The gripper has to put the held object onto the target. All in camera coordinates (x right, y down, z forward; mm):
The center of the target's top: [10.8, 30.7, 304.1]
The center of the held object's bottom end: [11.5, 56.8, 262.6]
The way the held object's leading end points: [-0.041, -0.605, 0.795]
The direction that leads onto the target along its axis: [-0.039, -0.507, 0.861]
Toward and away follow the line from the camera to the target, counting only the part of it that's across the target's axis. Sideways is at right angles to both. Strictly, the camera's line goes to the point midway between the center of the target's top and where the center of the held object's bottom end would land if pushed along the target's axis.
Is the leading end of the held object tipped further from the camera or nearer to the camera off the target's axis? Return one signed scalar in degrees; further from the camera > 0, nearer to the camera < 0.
-7

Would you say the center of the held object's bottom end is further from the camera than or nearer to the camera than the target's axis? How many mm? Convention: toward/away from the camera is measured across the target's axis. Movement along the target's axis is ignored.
further, 1.3 mm

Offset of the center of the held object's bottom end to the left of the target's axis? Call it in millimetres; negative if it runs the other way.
1.3
